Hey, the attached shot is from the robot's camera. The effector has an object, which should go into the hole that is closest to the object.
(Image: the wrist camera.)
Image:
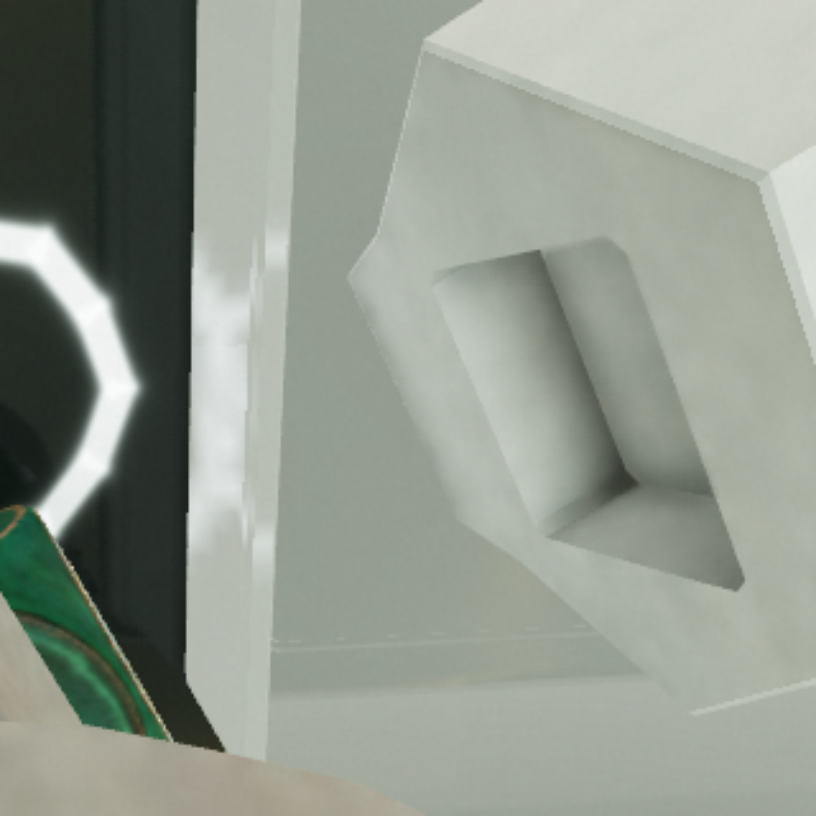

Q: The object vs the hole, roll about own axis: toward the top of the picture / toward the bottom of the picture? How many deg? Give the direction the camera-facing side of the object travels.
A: Up, 1°
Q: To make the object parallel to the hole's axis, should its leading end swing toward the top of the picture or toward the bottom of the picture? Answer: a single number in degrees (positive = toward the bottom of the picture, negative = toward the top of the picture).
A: 0
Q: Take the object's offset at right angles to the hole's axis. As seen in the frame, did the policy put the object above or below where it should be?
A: Above
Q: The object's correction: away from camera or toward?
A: Away from the camera.
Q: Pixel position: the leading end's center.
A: (112, 637)
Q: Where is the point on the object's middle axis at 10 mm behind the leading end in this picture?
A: (58, 669)
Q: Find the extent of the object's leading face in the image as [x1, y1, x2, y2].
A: [32, 501, 192, 773]
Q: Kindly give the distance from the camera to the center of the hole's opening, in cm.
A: 18.1 cm
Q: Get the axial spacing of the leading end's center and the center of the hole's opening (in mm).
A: 77.0 mm
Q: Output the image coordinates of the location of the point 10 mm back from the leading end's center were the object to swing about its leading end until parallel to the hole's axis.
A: (58, 669)
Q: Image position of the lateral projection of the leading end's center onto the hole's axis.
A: (132, 670)
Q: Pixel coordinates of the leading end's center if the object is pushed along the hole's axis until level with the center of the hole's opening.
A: (566, 370)
